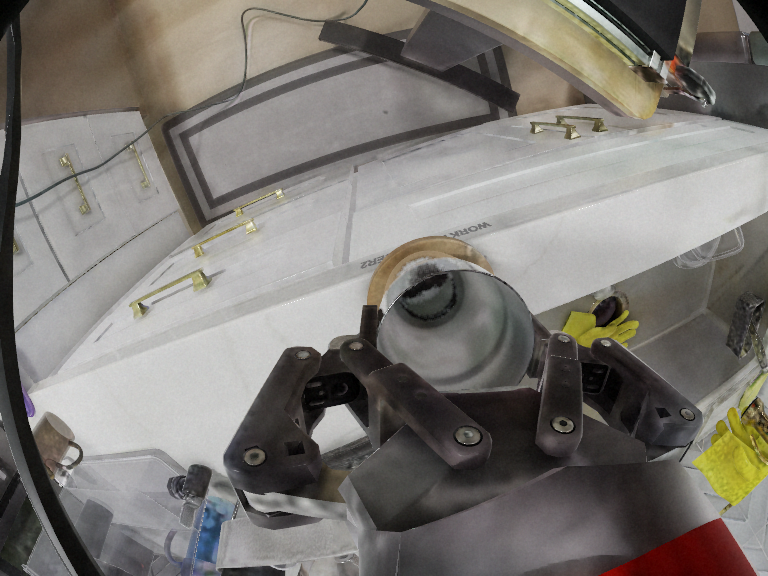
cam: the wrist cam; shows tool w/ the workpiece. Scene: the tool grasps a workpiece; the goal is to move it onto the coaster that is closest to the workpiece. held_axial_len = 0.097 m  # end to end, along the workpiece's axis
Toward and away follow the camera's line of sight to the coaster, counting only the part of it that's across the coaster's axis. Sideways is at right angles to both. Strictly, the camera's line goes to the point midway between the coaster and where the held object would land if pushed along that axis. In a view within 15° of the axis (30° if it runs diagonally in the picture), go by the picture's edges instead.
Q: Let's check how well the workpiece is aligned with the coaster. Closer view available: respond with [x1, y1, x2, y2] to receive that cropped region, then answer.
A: [260, 110, 620, 470]
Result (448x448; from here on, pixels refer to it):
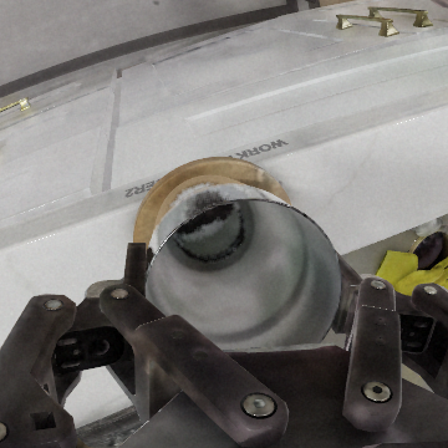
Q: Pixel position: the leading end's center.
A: [207, 224]
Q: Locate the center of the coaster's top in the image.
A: [217, 240]
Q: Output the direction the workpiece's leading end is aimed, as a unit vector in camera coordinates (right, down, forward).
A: [-0.01, -0.23, 0.97]
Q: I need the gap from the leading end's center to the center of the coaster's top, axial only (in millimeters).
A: 8.3
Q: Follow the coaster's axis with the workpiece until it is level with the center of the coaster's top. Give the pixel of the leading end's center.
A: [204, 217]
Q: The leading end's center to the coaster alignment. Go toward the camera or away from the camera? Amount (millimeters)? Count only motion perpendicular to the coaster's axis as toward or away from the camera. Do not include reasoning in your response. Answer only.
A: 17.8 mm away
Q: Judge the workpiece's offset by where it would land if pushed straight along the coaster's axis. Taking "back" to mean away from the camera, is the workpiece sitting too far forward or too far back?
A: too far forward
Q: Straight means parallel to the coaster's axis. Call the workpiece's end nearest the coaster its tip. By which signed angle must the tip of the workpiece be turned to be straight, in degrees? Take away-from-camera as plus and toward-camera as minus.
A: -15°
